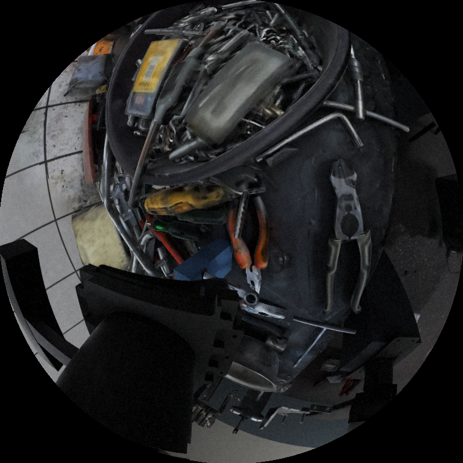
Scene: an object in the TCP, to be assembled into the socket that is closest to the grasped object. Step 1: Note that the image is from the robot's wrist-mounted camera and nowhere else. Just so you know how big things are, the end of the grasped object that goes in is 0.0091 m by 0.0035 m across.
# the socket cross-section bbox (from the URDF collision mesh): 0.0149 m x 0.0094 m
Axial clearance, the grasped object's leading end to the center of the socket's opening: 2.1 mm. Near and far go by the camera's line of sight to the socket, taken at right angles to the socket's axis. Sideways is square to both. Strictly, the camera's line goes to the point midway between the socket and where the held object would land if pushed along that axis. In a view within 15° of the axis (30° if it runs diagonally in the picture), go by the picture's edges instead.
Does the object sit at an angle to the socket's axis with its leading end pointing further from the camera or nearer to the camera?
nearer

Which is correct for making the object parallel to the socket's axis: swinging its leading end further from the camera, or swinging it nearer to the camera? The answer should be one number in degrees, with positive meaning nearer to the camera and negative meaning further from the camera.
-5

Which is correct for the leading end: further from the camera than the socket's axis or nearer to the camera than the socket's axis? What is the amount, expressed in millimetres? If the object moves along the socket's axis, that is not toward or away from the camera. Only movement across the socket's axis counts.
Unclear from this view: probably between 9.0 mm nearer and 2.0 mm further. I'd look again from closer, or from another side.

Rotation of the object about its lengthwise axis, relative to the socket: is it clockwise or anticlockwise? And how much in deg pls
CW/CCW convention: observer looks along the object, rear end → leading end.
Unclear from this view: probably between 34° clockwise and 24° anticlockwise. I'd look again from closer, or from another side.

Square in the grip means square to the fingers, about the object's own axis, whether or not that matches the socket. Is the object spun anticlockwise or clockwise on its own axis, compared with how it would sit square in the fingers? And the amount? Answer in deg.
Can't tell exactly from this view: probably between 42° clockwise and 17° anticlockwise. A closer look or another angle would help.

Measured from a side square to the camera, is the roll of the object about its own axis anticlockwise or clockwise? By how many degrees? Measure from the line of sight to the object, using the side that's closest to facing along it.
Hard to tell from this view: probably between 18° anticlockwise and 77° anticlockwise. A closer look or another angle would help.

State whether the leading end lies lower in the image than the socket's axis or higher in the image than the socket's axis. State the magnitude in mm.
0.9 mm higher

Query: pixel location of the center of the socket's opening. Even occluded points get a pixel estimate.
(204, 275)

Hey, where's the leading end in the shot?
(204, 274)

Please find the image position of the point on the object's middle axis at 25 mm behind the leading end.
(223, 284)

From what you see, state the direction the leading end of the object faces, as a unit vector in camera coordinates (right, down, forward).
[-0.88, -0.33, 0.35]

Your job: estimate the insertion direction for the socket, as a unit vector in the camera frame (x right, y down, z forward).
[-0.86, -0.27, 0.42]

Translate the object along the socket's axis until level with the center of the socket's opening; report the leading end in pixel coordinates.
(203, 274)
